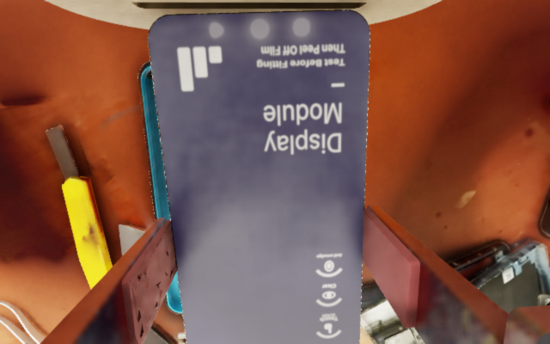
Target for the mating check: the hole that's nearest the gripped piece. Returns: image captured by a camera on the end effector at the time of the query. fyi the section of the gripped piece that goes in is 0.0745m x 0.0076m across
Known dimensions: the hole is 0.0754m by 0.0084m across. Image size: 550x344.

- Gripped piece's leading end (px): (259, 13)
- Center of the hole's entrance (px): (252, 5)
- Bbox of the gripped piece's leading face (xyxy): [157, 8, 356, 17]
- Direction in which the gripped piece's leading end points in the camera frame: [-0.04, -0.97, -0.25]
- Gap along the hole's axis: 2 mm
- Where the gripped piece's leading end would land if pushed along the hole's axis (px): (259, 6)
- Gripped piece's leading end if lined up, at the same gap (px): (252, 13)
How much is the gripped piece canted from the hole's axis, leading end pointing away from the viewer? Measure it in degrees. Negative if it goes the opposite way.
0
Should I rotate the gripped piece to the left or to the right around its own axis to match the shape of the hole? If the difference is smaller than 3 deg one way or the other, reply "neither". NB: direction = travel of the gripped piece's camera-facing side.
neither
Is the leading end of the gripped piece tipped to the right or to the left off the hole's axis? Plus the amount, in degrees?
Left, 1 deg
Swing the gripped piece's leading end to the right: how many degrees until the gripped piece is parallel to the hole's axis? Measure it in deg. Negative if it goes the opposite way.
+1
